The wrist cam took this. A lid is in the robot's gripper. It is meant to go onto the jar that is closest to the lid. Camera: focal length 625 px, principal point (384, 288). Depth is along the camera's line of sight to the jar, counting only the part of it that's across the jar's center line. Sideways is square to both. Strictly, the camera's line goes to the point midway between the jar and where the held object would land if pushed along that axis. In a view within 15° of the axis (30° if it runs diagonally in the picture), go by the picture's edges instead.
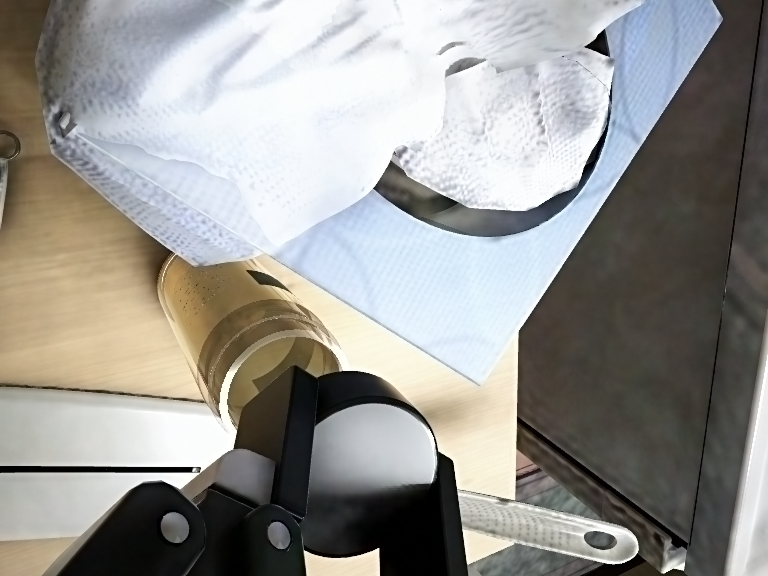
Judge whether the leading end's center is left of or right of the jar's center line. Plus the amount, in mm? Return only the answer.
right, 2.1 mm
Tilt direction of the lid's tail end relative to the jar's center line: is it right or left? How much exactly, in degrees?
left, 1°
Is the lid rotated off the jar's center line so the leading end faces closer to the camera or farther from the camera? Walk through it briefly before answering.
If it were straight, the lid would be seen about 38° from end-on
It's seen about 34° from end-on
Its tail end leans 38 - 34 = 4° closer to the camera, so its leading end points farther from the camera
Final answer: farther
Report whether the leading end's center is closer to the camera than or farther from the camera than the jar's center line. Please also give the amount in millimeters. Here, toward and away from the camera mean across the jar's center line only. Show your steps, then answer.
Leading end at (338, 447), jar at (288, 393)
Gap along the axis ≈ 17.3 mm
Pushed straight on, it lands at (314, 416)
Its miss has a component of 33.8 px farther from the camera
Scale that way ≈ 3.09 px/mm
Offset = 33.8 / 3.09 = 10.9 mm
Final answer: farther, 10.9 mm
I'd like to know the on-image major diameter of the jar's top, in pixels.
140 px
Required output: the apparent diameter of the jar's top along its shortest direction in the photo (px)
116 px
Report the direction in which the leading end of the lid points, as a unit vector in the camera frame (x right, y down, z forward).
[-0.39, -0.24, 0.89]
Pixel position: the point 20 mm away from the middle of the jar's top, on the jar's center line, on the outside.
(314, 429)
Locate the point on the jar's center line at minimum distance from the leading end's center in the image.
(310, 424)
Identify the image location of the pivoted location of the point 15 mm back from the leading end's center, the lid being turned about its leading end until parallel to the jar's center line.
(362, 480)
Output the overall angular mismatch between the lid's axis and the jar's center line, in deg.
5°
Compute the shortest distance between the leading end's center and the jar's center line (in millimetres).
11.1 mm
